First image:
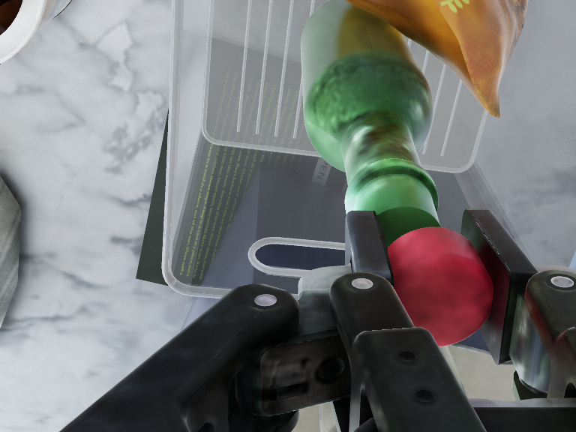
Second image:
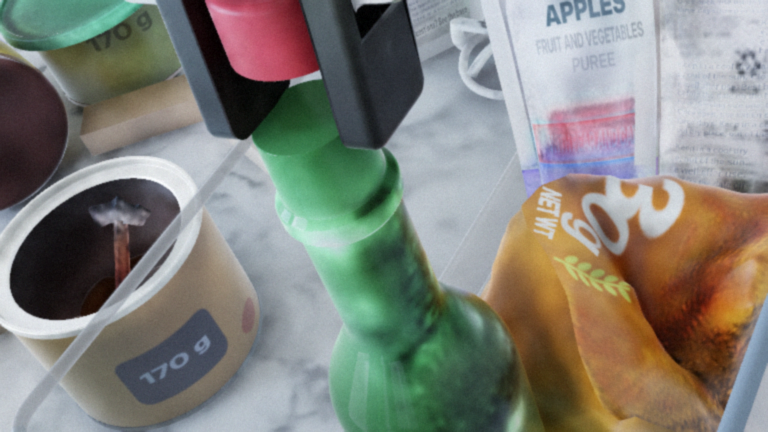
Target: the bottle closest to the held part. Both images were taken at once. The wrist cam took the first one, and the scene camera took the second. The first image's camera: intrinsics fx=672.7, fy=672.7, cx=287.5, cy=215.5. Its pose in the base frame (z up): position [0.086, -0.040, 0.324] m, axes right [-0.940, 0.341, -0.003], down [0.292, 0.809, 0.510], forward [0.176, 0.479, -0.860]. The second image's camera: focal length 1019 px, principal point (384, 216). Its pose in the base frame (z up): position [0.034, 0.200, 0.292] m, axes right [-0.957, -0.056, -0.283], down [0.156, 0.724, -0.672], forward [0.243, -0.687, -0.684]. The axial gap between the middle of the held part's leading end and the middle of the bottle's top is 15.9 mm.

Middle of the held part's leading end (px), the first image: (427, 271)
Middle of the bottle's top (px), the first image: (401, 242)
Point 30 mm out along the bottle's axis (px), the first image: (421, 317)
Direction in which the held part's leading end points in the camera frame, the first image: [-0.02, -0.44, 0.90]
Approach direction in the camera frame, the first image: [0.00, -0.51, 0.86]
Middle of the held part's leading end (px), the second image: (296, 40)
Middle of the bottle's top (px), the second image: (304, 115)
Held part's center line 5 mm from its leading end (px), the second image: (287, 16)
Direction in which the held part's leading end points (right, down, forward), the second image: [0.23, 0.72, 0.65]
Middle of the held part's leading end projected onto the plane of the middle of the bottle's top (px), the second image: (325, 108)
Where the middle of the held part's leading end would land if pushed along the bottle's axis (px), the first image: (416, 235)

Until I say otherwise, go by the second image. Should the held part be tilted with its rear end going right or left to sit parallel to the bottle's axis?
Left

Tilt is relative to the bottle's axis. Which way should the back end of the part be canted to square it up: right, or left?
It should be canted left.

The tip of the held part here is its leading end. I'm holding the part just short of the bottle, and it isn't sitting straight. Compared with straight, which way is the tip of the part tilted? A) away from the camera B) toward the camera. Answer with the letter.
B

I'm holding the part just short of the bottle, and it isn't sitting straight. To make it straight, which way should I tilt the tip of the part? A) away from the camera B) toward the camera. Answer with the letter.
A
